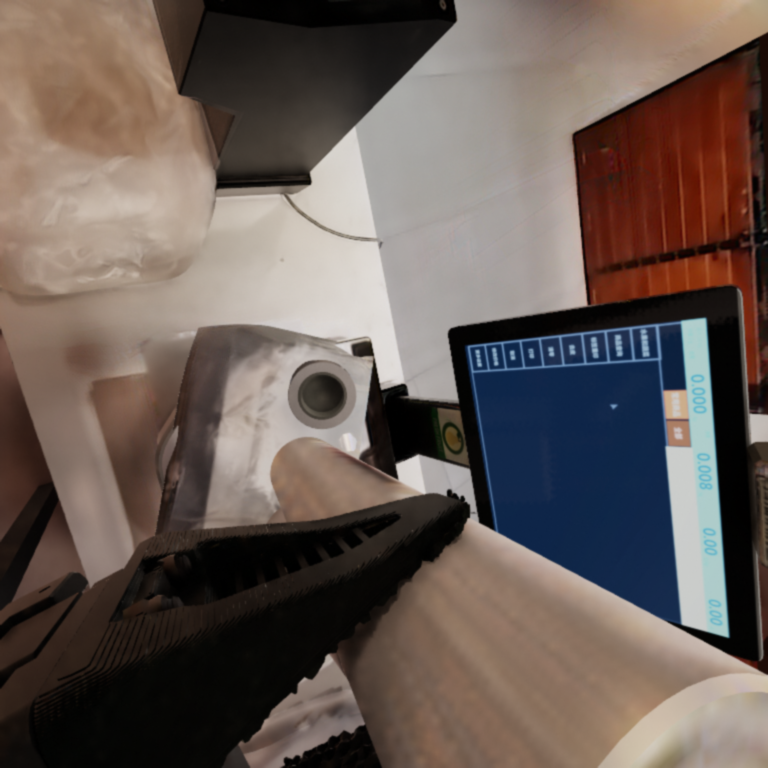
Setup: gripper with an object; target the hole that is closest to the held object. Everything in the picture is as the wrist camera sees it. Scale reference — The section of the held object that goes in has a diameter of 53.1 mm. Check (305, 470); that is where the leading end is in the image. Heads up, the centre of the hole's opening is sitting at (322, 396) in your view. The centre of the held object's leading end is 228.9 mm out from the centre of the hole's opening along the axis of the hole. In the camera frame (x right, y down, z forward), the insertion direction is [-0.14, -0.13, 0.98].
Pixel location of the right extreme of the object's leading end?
(339, 468)
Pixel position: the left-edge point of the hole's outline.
(300, 396)
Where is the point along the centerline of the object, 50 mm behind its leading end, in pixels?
(317, 483)
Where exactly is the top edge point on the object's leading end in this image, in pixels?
(303, 436)
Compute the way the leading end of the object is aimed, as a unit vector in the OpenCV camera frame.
[-0.33, 0.02, 0.94]
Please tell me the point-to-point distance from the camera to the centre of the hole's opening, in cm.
55.6 cm
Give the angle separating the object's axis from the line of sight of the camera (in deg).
13 degrees
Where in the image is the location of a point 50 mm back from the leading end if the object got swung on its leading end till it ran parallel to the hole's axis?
(302, 495)
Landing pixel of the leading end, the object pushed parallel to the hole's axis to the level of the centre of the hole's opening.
(312, 413)
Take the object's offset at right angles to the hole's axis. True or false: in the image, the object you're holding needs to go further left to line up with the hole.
False
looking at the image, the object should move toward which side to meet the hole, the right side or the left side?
the right side
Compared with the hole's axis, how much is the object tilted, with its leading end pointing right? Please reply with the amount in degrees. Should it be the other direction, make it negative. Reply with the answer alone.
-11
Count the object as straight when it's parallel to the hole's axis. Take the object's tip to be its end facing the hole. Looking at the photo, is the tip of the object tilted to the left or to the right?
To the left.
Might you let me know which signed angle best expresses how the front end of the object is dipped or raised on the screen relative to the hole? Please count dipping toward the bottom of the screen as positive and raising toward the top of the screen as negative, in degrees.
+8°
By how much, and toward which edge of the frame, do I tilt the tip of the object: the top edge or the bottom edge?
8° toward the top edge
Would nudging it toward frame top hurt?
No
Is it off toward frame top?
No
